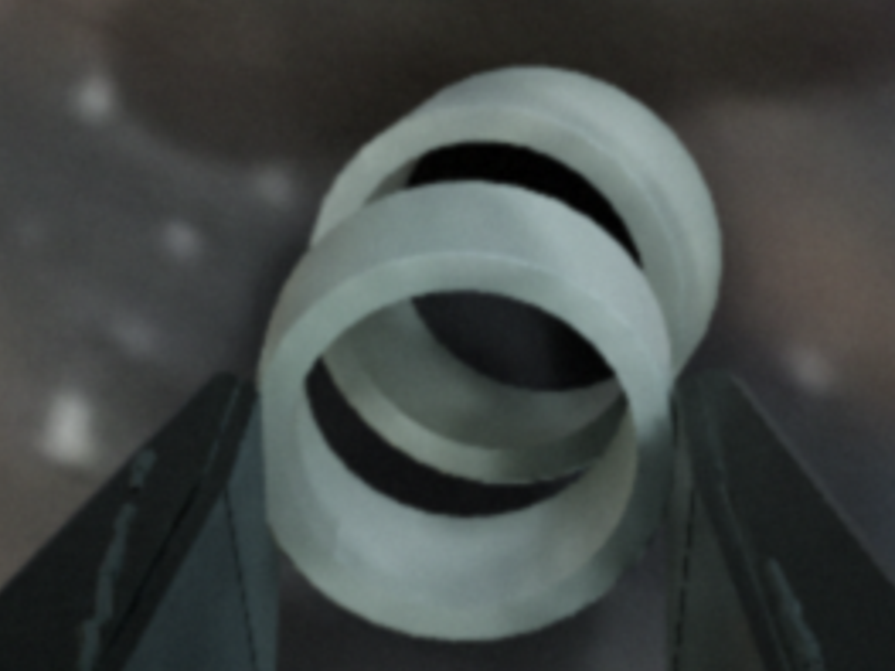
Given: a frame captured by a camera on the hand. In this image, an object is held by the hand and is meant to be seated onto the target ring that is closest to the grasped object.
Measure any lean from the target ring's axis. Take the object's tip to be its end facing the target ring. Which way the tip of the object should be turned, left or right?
It should be turned to the right.

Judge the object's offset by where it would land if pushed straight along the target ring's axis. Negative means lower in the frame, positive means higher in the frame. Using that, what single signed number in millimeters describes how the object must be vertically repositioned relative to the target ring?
+2.5 mm

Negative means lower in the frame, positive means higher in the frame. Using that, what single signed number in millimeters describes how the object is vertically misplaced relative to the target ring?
-2.5 mm

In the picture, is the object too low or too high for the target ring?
It's too low in the picture.

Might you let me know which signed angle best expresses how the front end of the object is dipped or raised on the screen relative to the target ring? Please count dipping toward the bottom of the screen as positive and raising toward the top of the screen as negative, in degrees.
-7°

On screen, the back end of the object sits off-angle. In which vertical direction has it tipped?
Down
